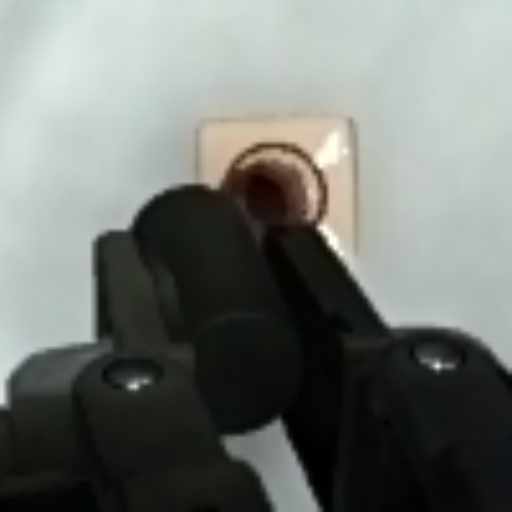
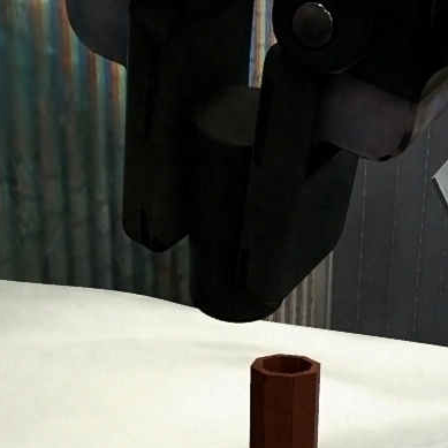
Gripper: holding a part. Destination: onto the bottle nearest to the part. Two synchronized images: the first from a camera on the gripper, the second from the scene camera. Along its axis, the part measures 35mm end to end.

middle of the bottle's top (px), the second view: (285, 364)
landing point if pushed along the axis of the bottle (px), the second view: (236, 362)
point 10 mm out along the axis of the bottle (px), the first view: (248, 209)
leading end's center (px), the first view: (187, 239)
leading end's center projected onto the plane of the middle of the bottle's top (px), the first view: (201, 232)
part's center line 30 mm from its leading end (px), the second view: (246, 141)

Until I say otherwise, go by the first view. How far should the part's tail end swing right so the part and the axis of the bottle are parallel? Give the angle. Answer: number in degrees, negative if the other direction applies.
-17

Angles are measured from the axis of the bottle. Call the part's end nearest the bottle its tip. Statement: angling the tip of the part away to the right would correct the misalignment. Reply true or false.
true
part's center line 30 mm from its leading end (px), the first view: (228, 357)

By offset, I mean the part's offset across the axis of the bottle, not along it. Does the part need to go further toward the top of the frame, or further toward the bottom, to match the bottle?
Further toward the top

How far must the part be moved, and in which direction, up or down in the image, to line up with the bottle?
4.0 mm up

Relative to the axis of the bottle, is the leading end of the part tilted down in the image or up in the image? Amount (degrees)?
up, 23 degrees

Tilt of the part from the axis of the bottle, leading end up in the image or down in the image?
up
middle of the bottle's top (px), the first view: (255, 205)

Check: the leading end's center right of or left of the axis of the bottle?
left

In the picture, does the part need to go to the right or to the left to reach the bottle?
It needs to go to the right.
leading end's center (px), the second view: (236, 290)
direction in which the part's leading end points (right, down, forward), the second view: [-0.10, 0.70, 0.71]
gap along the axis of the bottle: 13.4 mm
